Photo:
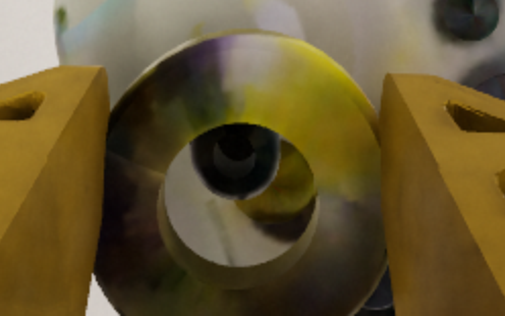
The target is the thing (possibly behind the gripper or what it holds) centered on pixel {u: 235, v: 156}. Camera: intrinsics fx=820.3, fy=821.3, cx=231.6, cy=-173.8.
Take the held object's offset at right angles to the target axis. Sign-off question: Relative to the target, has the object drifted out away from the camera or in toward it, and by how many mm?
Out away from the camera, 2 mm
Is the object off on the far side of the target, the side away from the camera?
Yes
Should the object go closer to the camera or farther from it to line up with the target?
Closer
